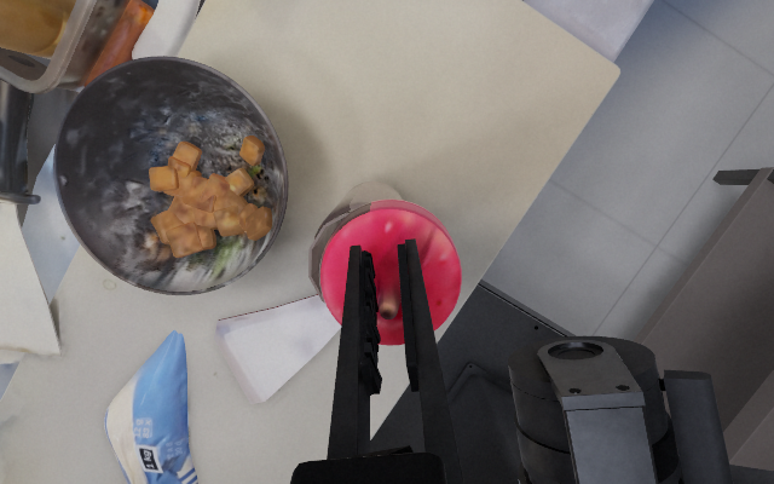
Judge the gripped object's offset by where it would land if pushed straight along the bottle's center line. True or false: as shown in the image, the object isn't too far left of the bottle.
True
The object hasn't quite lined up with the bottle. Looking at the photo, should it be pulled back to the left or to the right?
It should be pulled back to the left.
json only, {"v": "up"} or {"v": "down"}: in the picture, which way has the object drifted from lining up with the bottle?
{"v": "up"}
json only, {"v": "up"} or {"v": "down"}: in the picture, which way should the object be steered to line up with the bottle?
{"v": "down"}
